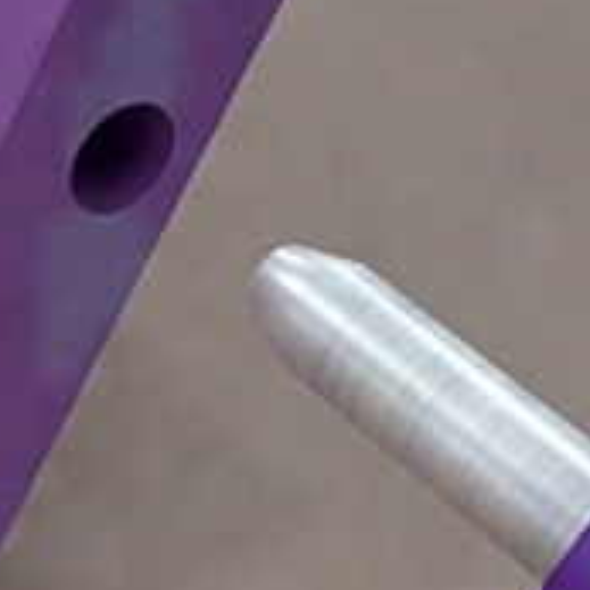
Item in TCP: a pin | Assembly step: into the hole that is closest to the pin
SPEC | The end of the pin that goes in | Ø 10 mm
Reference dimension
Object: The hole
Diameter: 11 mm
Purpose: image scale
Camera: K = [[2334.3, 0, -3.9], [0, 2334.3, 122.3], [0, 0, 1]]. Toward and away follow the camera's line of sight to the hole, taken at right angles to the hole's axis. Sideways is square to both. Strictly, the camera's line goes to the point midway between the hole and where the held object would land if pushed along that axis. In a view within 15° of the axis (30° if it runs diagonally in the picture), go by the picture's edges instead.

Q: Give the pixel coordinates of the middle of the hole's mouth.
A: [122, 159]
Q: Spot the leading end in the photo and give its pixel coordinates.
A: [274, 275]
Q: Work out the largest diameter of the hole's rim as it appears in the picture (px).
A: 128
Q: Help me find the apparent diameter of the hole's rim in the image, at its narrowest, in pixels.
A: 83
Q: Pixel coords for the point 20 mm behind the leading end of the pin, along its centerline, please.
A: [456, 422]
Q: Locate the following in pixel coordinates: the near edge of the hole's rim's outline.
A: [89, 132]
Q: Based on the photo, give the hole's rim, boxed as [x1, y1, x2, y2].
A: [69, 103, 174, 214]
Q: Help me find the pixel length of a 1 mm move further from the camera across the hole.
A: 7.6
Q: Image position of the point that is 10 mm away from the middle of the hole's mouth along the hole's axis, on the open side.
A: [193, 218]
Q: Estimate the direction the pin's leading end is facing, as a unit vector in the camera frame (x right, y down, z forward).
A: [-0.60, -0.50, 0.63]
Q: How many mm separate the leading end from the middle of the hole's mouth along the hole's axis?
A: 21 mm
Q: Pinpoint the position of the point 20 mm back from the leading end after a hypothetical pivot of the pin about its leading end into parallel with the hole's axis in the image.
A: [447, 418]
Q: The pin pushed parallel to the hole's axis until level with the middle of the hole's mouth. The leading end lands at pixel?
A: [114, 145]
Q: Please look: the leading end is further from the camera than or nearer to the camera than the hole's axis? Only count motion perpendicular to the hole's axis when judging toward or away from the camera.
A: Nearer
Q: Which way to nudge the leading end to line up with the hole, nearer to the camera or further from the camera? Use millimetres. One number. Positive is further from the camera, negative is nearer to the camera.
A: 2
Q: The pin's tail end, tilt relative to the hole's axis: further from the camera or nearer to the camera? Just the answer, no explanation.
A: Further
